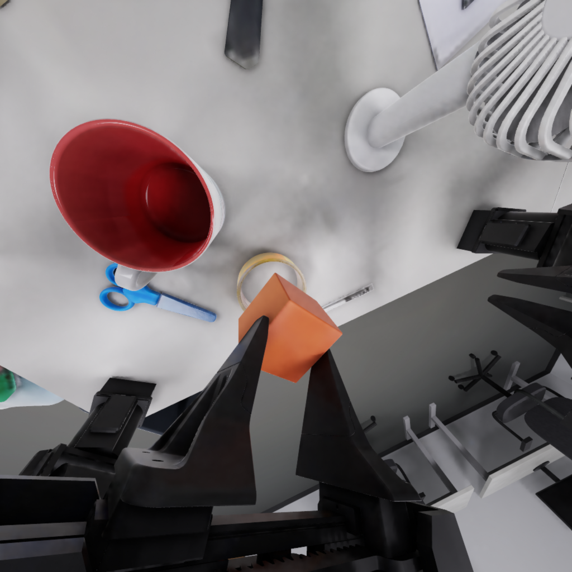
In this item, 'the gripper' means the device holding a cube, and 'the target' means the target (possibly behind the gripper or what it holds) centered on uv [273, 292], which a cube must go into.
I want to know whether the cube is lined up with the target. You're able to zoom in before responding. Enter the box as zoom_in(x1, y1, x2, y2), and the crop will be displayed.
zoom_in(140, 160, 340, 360)
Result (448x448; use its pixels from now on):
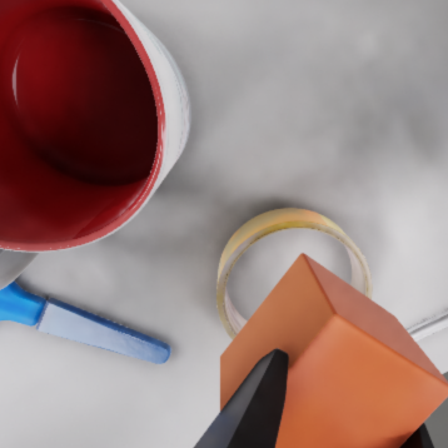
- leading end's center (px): x=310, y=335
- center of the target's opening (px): x=298, y=298
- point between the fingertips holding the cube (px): x=339, y=389
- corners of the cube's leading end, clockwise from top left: x=301, y=250, x=395, y=316, x=318, y=405, x=218, y=356
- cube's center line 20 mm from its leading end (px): x=321, y=365
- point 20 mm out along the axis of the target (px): x=304, y=315
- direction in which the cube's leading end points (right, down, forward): [-0.24, -0.40, 0.88]
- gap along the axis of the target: 64 mm
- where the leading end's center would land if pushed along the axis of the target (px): x=289, y=273
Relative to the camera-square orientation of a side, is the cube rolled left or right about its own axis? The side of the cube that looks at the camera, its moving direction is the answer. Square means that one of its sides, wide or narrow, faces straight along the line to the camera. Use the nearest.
left
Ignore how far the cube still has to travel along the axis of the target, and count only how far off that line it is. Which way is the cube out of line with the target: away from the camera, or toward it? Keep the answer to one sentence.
It is out of line toward the camera.
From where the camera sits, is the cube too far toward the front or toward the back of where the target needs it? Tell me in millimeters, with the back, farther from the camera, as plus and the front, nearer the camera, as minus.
-16 mm
